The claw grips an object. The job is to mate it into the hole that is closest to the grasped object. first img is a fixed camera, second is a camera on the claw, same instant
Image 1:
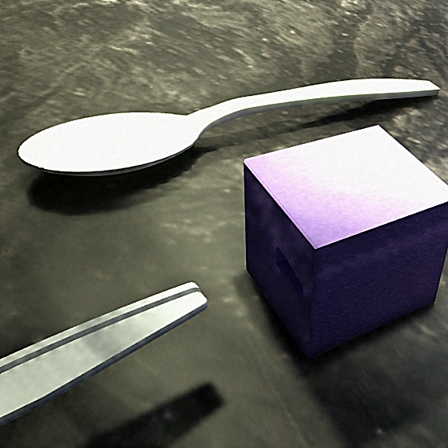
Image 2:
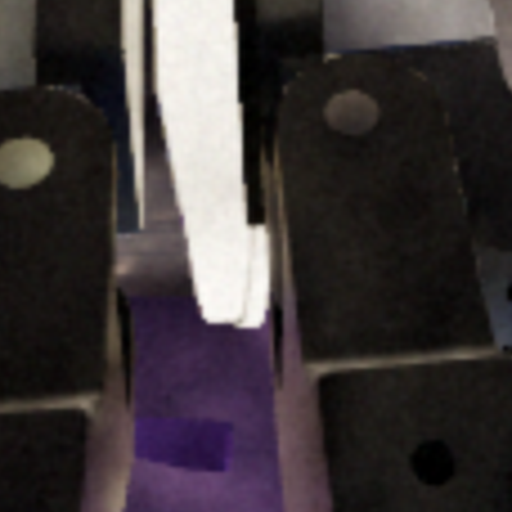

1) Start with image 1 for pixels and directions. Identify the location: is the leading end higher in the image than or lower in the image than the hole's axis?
Higher
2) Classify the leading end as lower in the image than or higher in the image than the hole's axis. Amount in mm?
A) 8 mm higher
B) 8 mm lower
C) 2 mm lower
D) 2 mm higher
D
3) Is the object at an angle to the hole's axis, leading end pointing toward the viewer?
No
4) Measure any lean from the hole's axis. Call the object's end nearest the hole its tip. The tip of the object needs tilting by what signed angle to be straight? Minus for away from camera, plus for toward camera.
+6°
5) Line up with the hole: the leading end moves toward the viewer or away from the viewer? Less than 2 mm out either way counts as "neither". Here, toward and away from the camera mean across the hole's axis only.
Toward
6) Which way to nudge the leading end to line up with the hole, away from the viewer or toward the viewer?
Toward
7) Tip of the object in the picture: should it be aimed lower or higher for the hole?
lower
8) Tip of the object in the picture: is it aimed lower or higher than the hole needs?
higher
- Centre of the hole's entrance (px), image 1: [289, 272]
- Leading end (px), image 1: [200, 294]
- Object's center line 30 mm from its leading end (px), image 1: [57, 363]
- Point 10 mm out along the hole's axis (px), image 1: [248, 287]
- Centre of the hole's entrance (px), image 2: [174, 444]
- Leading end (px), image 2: [233, 316]
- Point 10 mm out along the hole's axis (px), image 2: [183, 385]
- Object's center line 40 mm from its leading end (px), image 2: [220, 42]
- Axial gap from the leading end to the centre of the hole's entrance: 19 mm
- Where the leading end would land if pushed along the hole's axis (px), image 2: [213, 432]
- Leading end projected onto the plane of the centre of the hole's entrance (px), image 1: [280, 265]
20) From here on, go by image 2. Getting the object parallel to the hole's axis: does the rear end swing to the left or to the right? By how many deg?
Right, 8°
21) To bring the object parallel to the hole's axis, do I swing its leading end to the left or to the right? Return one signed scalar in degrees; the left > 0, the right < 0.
8
